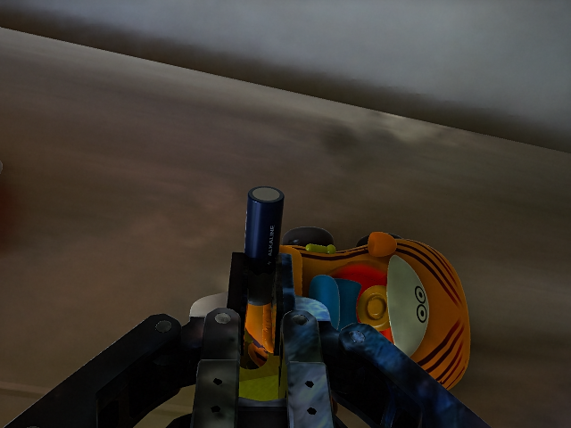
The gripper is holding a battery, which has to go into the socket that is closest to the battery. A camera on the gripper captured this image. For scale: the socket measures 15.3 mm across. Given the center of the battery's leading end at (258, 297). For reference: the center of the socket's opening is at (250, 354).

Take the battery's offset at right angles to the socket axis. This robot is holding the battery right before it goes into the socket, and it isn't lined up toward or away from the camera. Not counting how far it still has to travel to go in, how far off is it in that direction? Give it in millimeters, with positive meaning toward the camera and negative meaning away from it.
-10 mm
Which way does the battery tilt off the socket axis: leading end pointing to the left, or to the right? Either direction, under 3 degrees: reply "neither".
neither
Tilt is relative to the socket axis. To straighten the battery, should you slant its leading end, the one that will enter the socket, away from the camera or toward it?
away
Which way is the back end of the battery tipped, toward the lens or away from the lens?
Away from the lens
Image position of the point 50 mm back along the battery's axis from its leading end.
(266, 194)
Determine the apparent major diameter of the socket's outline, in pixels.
35 px
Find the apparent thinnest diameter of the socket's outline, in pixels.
29 px
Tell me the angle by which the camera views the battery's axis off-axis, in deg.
51 degrees
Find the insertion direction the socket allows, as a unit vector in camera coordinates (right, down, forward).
[-0.07, 0.79, 0.61]
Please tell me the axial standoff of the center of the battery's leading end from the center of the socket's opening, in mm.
26 mm
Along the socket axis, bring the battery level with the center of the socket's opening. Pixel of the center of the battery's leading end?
(256, 336)
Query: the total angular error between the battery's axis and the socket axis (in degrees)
8 degrees
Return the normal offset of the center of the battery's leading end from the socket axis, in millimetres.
10 mm
